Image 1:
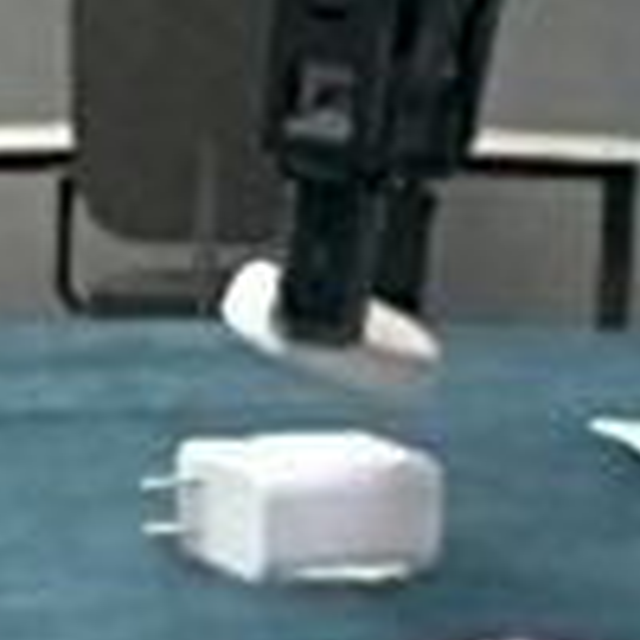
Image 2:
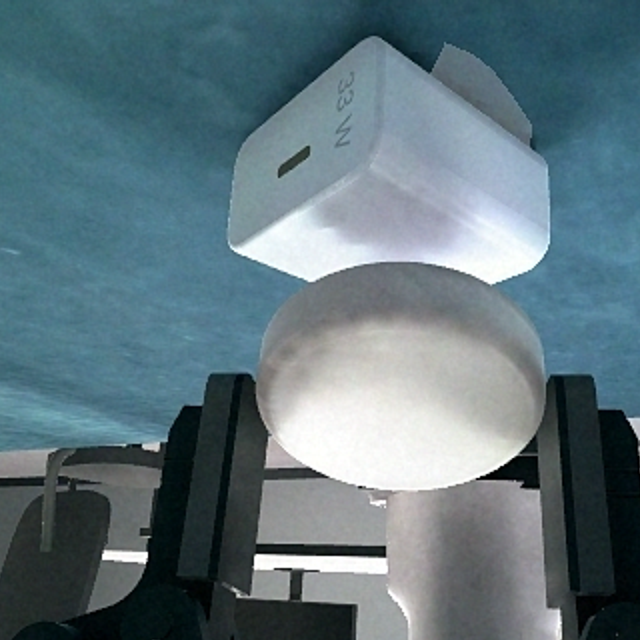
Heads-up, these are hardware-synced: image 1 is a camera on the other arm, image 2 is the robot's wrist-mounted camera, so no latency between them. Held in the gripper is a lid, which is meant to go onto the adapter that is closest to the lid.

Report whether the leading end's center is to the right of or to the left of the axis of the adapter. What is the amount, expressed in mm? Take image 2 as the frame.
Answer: 4 mm right
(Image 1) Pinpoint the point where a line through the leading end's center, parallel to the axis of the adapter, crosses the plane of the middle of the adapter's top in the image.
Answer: (322, 453)
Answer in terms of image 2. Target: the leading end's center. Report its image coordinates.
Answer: (400, 370)
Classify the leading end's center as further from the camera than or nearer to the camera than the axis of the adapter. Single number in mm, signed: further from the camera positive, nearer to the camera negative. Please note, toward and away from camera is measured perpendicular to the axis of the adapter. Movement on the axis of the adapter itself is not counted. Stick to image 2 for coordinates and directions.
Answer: -5
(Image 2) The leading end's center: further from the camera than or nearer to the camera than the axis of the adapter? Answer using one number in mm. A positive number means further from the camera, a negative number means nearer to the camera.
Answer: -5
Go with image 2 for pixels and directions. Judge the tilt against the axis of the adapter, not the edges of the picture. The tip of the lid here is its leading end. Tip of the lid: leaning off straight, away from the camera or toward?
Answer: Away
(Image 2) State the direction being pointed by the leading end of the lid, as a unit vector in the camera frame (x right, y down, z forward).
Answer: [0.07, -0.77, 0.63]
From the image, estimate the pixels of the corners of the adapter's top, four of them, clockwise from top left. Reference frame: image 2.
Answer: (228, 254), (363, 168), (541, 268), (399, 321)
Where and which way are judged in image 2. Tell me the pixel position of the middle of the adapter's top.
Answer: (385, 261)
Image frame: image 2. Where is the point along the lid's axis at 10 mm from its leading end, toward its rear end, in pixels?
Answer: (398, 409)
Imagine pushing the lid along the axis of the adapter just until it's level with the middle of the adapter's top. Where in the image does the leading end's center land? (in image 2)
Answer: (404, 250)
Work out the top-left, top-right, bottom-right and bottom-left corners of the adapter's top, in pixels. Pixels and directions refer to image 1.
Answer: (179, 443), (354, 432), (439, 458), (256, 470)
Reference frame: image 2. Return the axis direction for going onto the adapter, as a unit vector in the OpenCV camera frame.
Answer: [0.05, -0.96, 0.27]
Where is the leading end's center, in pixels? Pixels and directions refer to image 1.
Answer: (324, 352)
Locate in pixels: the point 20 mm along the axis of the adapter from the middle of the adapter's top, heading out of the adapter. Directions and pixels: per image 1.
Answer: (309, 374)
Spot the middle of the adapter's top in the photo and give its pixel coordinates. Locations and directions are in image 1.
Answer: (308, 450)
